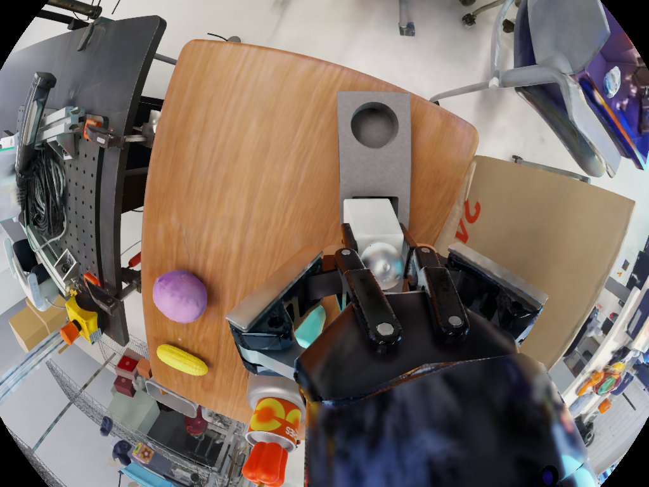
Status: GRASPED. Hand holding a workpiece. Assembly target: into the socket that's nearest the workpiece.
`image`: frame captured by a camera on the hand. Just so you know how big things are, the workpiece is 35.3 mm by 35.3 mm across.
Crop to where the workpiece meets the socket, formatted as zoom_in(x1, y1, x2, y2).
zoom_in(310, 170, 430, 290)
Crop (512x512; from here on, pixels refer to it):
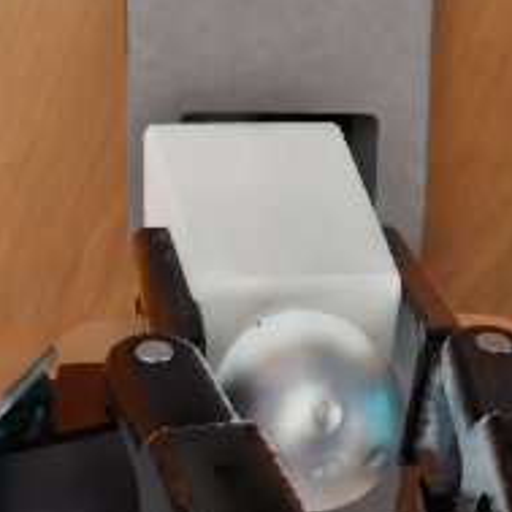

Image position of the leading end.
[239, 212]

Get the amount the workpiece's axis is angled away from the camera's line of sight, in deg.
25

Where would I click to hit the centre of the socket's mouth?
[278, 210]

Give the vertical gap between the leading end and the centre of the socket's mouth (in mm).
4

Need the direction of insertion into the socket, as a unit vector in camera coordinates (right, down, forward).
[0.08, -0.33, 0.94]

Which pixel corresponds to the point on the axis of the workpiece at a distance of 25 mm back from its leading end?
[260, 272]

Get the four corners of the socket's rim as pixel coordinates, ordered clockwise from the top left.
[179, 112], [378, 113], [369, 303], [179, 303]

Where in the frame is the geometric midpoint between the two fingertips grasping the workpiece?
[263, 280]

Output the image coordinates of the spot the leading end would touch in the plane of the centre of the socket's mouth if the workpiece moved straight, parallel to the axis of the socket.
[238, 206]

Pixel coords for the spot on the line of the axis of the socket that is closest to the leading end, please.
[281, 215]

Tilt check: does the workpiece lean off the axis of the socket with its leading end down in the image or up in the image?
Up

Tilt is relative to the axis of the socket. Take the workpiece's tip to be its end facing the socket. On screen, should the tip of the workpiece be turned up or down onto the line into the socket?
down

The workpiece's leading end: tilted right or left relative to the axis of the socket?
Left

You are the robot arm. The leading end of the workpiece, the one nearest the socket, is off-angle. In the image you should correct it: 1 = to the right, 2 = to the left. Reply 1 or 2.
1

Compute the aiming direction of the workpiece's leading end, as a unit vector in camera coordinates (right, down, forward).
[0.01, -0.48, 0.88]
